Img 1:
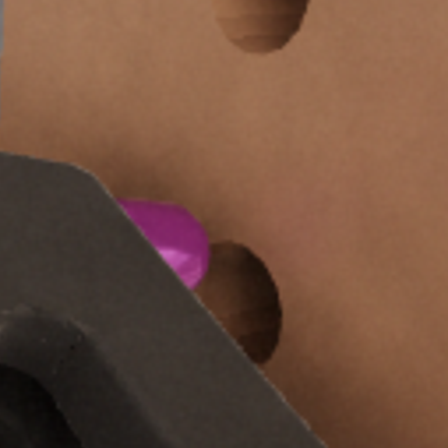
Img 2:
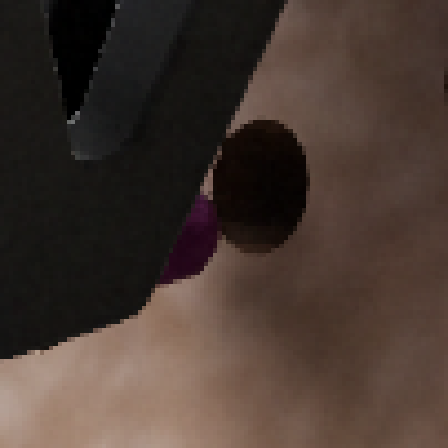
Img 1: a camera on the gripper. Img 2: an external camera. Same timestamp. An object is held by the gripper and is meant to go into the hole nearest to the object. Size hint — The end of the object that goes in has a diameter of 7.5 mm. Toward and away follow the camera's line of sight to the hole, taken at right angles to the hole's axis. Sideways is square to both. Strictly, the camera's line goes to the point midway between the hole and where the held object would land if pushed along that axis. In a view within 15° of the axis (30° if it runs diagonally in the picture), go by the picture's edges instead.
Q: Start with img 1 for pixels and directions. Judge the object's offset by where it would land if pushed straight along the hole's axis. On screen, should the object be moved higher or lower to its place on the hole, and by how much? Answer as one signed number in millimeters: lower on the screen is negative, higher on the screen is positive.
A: -4 mm

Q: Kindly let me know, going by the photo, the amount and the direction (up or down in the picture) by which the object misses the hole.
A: Up, 4 mm

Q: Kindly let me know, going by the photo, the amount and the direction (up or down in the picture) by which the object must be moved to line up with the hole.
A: Down, 4 mm

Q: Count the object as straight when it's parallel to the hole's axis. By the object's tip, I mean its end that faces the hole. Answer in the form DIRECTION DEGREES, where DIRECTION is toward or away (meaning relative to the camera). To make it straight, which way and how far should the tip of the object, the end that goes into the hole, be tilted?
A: away 7

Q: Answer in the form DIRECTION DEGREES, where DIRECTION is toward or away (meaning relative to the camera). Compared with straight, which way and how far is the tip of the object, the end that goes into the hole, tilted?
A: toward 7

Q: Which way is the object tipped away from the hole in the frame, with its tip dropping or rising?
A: dropping

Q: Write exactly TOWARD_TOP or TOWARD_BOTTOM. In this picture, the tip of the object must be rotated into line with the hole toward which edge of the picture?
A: TOWARD_TOP
